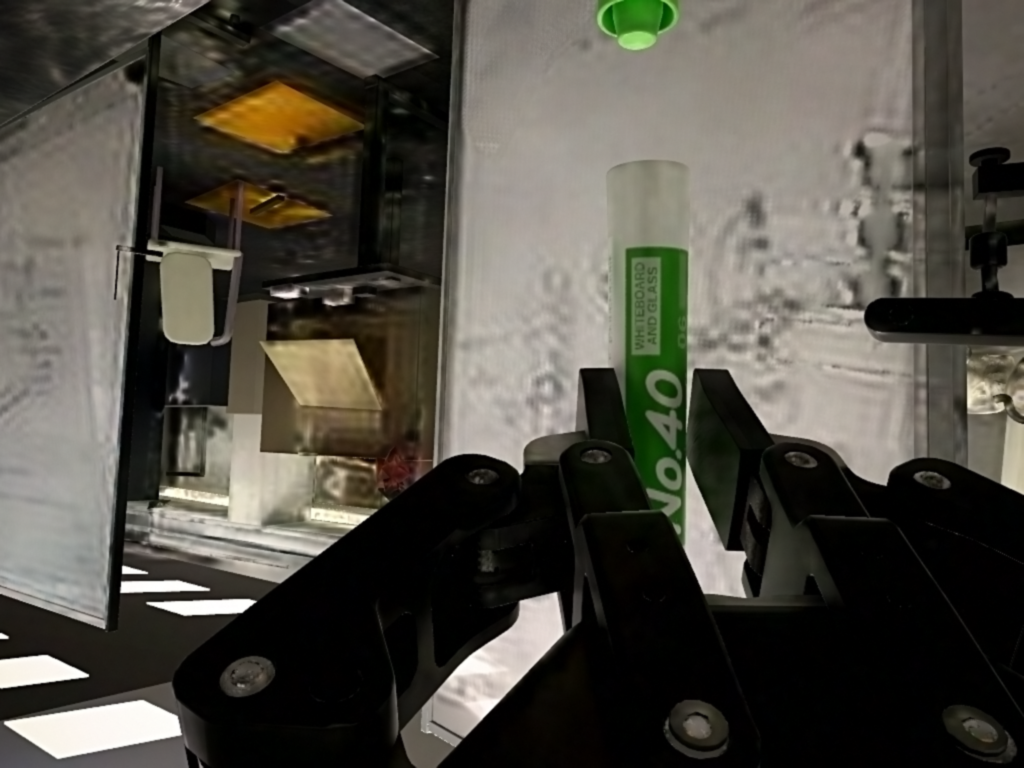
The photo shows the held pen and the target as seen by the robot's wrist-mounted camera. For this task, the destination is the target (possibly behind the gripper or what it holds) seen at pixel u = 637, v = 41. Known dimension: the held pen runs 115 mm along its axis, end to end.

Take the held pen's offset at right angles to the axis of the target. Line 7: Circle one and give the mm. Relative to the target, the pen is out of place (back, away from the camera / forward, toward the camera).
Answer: Forward, toward the camera, 5.2 mm
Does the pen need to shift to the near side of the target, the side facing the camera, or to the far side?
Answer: far
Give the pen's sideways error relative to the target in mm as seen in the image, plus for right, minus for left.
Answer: +3.1 mm
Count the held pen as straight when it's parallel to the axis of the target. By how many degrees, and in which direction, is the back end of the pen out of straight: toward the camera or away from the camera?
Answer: 4°, away from the camera
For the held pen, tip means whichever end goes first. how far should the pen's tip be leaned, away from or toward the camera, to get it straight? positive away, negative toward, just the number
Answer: +4°
